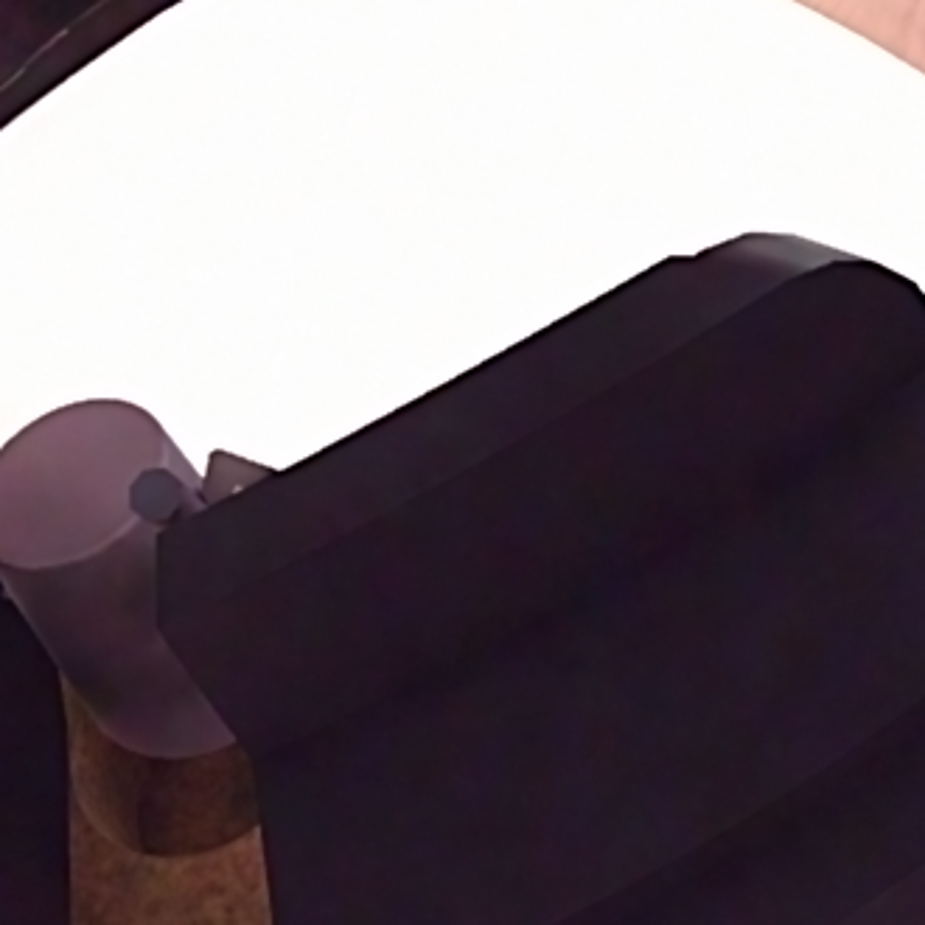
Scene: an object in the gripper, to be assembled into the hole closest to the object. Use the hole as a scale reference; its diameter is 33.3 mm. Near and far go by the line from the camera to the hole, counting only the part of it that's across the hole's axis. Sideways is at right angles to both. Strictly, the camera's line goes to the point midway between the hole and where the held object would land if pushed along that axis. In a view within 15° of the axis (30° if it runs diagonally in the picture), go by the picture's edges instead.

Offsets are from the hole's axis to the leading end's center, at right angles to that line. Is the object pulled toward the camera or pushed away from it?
pushed
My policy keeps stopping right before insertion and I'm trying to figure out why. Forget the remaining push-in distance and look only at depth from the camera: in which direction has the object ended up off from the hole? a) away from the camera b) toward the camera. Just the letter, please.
a
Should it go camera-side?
Yes.
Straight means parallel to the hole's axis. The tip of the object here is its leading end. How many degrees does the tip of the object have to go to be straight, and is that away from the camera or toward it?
4°, toward the camera
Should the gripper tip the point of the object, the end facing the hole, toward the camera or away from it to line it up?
Toward the camera
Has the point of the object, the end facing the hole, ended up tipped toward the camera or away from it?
Away from it
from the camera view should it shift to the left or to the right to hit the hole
to the left
